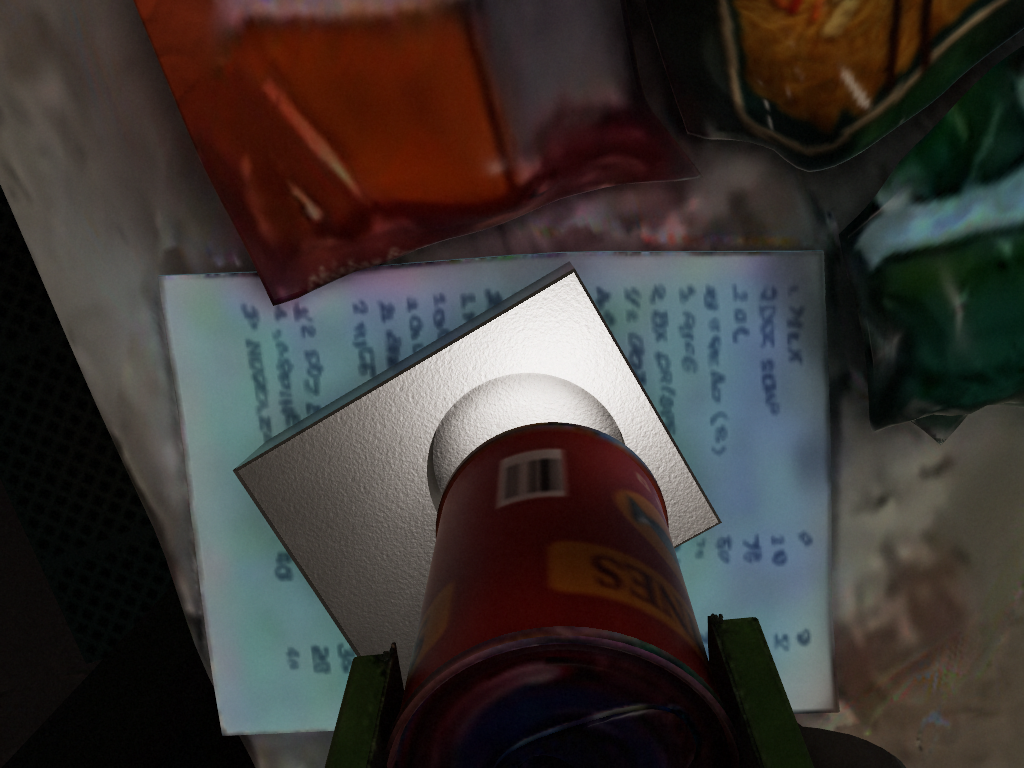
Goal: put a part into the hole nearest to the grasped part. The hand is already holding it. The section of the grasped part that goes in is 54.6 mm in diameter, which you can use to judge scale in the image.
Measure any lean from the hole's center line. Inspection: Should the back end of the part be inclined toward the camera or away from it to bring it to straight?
The back end should be inclined 8° toward the camera.

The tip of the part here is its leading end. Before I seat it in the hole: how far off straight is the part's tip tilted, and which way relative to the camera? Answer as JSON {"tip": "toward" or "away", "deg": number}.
{"tip": "toward", "deg": 8}

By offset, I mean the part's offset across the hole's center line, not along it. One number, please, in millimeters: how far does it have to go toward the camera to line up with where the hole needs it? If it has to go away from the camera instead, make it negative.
+3.0 mm

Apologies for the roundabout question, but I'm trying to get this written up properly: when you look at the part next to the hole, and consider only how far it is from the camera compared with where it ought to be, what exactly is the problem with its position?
It's too far from the camera

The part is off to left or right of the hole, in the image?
Right

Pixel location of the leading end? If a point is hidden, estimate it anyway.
(551, 528)

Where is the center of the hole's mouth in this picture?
(527, 471)

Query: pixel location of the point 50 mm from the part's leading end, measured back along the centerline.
(557, 654)

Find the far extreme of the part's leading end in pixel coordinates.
(554, 627)

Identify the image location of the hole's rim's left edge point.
(426, 474)

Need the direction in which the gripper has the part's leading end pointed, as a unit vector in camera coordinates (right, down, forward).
[0.02, -0.32, 0.95]

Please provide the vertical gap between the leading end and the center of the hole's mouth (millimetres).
37.9 mm

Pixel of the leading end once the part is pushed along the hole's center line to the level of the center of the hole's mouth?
(548, 481)

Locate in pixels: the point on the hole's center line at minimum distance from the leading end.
(527, 516)

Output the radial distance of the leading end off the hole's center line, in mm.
6.4 mm

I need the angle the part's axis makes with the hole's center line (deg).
8°
